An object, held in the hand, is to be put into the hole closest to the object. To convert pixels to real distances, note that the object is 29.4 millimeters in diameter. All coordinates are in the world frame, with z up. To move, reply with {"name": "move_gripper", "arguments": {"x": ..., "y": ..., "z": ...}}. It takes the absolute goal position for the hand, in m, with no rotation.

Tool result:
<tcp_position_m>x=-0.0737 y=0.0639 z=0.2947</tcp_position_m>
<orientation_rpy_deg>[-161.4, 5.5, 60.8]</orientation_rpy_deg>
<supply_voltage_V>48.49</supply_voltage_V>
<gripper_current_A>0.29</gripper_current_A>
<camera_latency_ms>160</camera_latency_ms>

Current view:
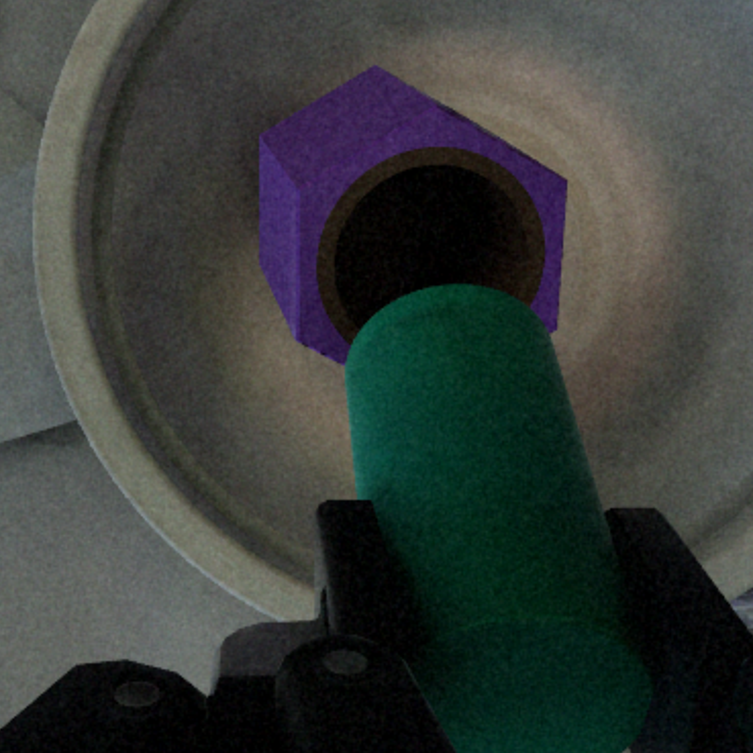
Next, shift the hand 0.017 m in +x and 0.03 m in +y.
{"name": "move_gripper", "arguments": {"x": -0.0567, "y": 0.0939, "z": 0.2947}}
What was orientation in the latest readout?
[-161.4, 5.5, 60.8]
